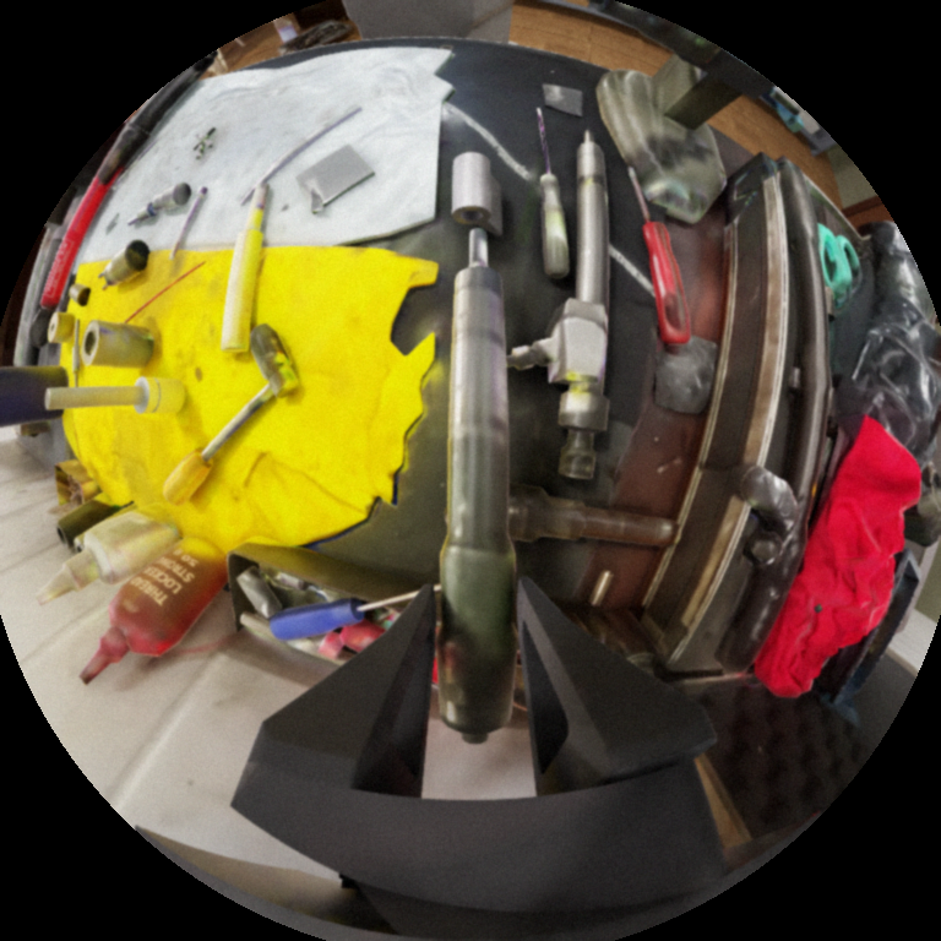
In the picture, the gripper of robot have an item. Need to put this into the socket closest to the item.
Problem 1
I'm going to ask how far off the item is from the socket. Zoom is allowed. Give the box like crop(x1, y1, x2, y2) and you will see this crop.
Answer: crop(430, 160, 570, 300)
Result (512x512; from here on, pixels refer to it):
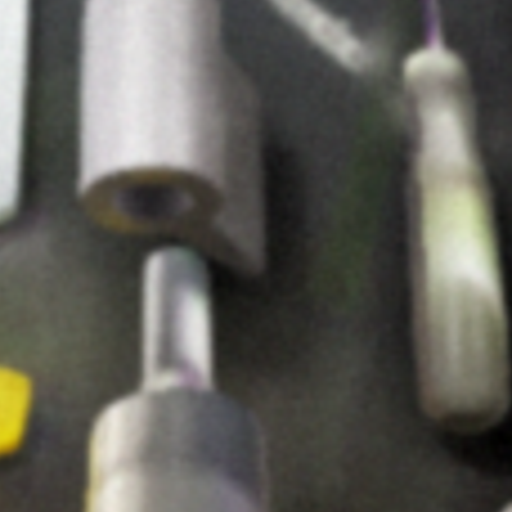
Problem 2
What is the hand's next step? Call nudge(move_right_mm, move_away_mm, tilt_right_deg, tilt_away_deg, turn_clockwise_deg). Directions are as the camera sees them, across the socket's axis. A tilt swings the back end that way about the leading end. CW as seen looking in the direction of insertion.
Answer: nudge(-3.1, 13.2, 0, 16, 0)
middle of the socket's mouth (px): (151, 202)
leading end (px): (176, 263)
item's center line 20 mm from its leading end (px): (177, 382)
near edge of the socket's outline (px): (151, 182)
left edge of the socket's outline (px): (111, 202)
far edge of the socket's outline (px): (152, 221)
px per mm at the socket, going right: 7.5
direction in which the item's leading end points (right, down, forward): [0.00, -1.00, 0.08]
